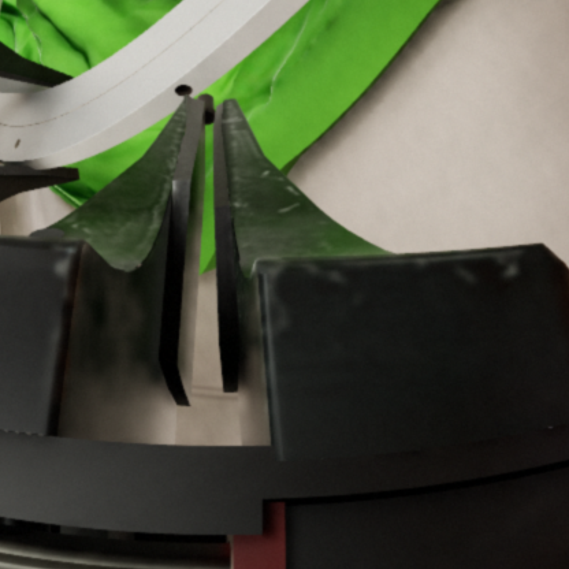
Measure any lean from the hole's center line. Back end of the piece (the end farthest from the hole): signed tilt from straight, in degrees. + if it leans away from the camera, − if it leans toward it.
-13.9°
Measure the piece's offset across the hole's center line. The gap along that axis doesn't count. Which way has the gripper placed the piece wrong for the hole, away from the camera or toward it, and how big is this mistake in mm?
Toward the camera, 2.6 mm.
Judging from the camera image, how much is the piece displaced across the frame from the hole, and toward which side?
5.3 mm toward the right
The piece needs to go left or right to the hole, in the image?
Left
